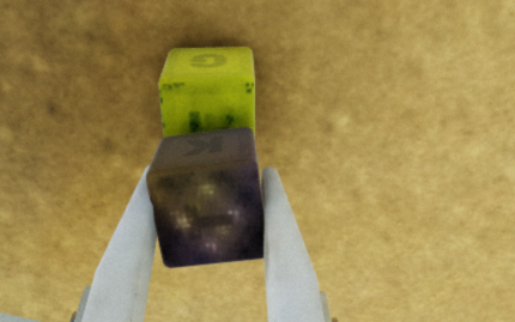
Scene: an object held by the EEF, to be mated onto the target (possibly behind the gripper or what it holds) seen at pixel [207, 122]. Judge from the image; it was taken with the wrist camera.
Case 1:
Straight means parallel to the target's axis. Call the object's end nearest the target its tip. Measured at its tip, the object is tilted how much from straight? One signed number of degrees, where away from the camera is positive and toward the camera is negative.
+10°
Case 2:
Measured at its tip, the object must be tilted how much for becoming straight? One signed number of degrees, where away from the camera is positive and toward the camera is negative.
-10°
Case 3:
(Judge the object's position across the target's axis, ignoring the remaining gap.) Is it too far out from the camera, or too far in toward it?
Too far out from the camera, 19.4 mm.
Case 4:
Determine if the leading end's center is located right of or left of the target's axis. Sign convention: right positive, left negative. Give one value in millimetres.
3.5
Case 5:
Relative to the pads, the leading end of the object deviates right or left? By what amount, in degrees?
0°
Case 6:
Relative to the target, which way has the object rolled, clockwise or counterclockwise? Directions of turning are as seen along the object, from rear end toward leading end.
counterclockwise
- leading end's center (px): (212, 172)
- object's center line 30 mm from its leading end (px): (208, 209)
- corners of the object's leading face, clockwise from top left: (160, 136), (252, 124), (262, 207), (175, 217)
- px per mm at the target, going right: 2.6
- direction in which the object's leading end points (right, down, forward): [0.04, -0.31, 0.95]
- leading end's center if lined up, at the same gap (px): (207, 129)
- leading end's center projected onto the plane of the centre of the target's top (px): (213, 165)
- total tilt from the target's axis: 10°
